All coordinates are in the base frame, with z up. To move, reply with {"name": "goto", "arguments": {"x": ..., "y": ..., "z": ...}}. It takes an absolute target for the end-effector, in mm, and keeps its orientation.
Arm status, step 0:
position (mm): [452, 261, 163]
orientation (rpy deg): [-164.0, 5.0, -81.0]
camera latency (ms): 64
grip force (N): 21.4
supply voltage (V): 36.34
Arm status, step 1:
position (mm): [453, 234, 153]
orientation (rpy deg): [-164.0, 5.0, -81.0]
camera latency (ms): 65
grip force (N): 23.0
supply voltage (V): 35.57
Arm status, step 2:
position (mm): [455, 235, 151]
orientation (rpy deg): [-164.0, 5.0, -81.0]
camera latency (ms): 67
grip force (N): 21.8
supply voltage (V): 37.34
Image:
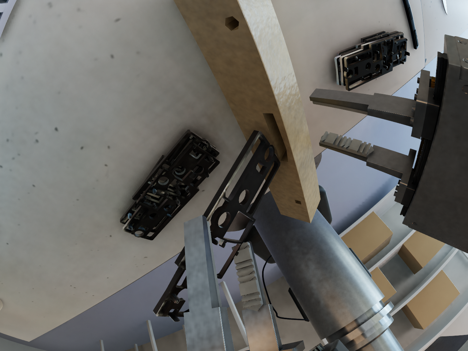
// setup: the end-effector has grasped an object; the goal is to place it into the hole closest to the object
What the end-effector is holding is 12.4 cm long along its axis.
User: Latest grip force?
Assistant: 21.8 N

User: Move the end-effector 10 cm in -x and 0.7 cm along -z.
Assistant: {"name": "goto", "arguments": {"x": 355, "y": 235, "z": 144}}
